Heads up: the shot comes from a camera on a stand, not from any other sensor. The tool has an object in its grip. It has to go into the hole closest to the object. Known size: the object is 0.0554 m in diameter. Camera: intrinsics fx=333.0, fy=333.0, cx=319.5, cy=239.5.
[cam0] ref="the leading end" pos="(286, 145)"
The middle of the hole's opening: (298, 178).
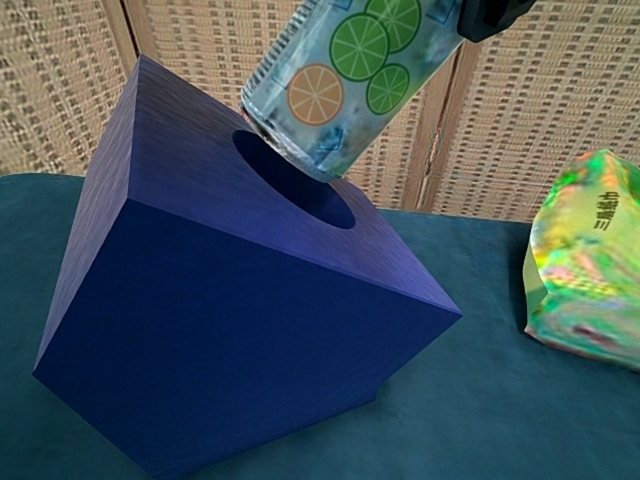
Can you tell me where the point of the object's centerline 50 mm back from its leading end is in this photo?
(364, 46)
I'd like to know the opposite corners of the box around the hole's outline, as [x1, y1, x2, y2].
[232, 130, 355, 229]
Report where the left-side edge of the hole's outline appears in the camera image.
(235, 130)
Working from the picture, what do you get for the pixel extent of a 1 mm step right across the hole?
2.6
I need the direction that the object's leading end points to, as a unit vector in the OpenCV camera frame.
[-0.65, 0.69, 0.31]
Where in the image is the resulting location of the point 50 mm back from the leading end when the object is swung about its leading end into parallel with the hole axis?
(359, 41)
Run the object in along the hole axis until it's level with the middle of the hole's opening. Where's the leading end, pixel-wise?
(282, 151)
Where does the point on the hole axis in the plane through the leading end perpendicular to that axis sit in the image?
(302, 172)
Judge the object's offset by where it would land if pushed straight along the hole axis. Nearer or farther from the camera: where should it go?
nearer
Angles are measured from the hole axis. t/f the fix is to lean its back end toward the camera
true
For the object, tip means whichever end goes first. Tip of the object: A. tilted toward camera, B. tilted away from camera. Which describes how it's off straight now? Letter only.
A
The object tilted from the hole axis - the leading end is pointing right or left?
Left
